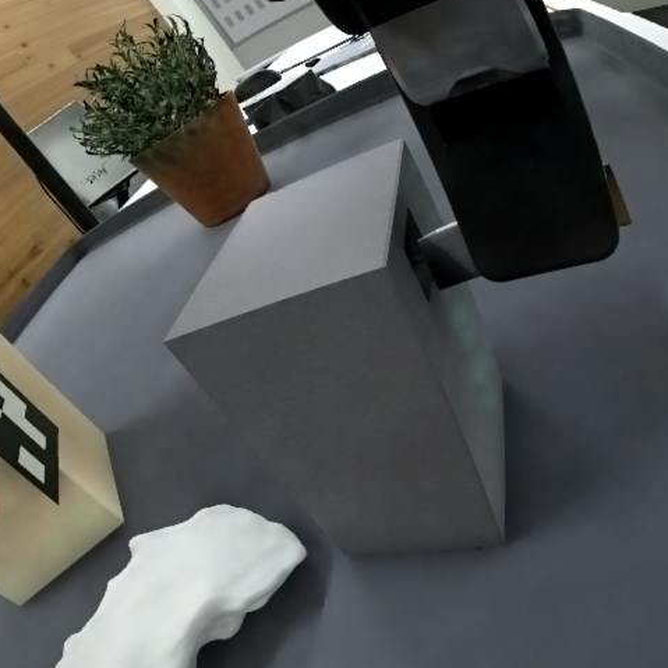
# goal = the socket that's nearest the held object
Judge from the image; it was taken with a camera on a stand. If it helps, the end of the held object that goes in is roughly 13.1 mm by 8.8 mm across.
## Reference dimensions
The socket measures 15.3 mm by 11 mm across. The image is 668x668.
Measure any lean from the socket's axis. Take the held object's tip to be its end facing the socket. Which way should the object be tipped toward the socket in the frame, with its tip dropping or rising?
rising

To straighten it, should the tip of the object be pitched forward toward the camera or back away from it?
The tip should be pitched forward toward the camera.

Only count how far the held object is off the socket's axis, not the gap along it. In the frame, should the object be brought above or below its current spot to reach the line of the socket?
Above

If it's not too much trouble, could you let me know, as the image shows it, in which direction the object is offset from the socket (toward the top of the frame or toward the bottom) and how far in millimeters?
Toward the bottom of the frame, 1.8 mm

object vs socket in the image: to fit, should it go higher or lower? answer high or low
high
